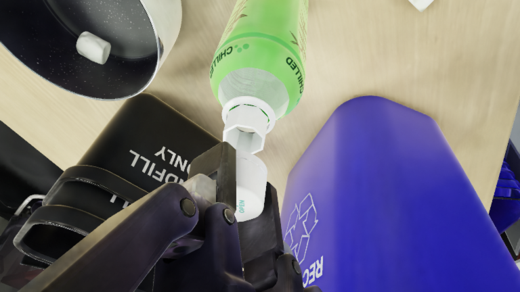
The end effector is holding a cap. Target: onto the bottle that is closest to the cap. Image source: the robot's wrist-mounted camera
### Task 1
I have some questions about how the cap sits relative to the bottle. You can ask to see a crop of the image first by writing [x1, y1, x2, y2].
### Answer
[170, 90, 300, 220]
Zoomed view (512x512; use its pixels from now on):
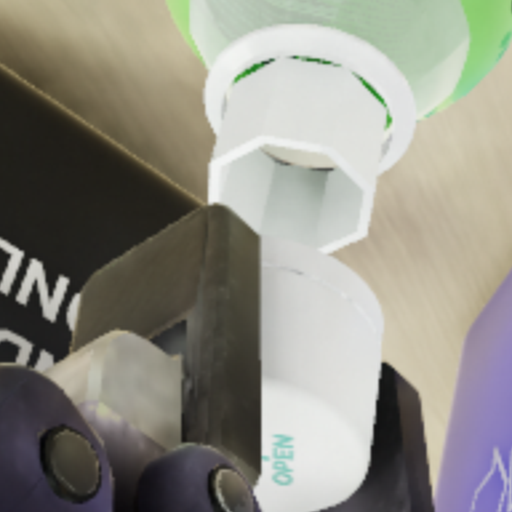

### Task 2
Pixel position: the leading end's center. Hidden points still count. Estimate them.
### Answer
[264, 314]

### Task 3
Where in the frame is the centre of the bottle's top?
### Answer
[289, 199]

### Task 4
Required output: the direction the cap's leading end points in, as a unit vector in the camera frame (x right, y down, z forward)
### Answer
[0.10, -0.72, 0.69]

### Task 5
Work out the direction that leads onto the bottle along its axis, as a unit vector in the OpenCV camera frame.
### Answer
[0.12, -0.72, 0.68]

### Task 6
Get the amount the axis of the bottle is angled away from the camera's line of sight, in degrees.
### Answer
46.8

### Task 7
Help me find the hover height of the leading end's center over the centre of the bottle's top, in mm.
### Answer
24.9

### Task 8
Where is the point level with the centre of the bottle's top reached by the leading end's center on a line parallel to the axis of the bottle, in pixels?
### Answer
[295, 174]

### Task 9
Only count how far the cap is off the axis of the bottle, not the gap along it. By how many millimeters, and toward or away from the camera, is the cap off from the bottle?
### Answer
5.2 mm toward the camera.

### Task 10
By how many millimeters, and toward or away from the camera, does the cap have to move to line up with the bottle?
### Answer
5.2 mm away from the camera.

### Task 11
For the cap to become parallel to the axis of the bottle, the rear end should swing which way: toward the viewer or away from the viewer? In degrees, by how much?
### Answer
0.8 degrees away

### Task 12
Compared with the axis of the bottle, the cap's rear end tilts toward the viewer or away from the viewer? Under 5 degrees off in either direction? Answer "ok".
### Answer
ok
